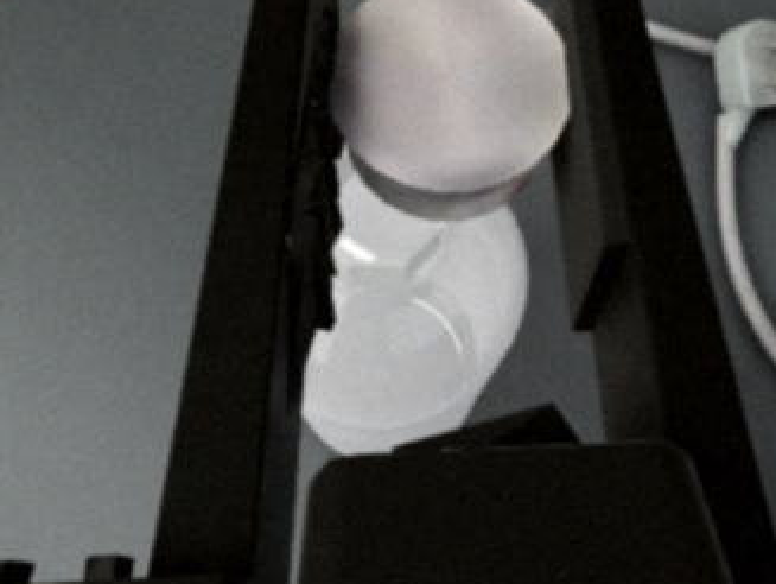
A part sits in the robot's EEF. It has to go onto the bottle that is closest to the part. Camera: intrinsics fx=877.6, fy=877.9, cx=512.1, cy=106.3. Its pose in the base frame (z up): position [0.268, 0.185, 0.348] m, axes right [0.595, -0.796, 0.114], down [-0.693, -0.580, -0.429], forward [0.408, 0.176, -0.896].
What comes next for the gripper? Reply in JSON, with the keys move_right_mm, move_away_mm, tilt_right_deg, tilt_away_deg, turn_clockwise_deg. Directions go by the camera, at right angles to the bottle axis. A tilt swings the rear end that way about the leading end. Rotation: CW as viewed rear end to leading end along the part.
{"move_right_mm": -11.4, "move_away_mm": -1.2, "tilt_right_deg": 0, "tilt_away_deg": -1, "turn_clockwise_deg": 0}

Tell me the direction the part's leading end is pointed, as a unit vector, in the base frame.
[0.00, -0.01, -1.00]

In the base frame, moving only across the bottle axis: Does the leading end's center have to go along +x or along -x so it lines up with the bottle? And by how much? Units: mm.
8.1 mm -x

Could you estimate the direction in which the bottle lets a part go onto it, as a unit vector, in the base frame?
[0.00, 0.00, -1.00]

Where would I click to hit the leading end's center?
[446, 125]

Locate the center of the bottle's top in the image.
[377, 201]

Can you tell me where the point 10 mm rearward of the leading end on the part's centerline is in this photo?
[449, 97]

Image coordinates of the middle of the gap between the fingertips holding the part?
[446, 20]

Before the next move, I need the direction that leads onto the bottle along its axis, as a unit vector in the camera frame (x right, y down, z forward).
[-0.11, 0.43, 0.90]

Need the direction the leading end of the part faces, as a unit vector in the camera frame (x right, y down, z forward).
[-0.11, 0.44, 0.89]

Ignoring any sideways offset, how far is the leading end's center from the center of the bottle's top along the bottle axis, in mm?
32.1 mm

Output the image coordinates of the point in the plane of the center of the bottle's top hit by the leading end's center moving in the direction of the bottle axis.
[438, 195]
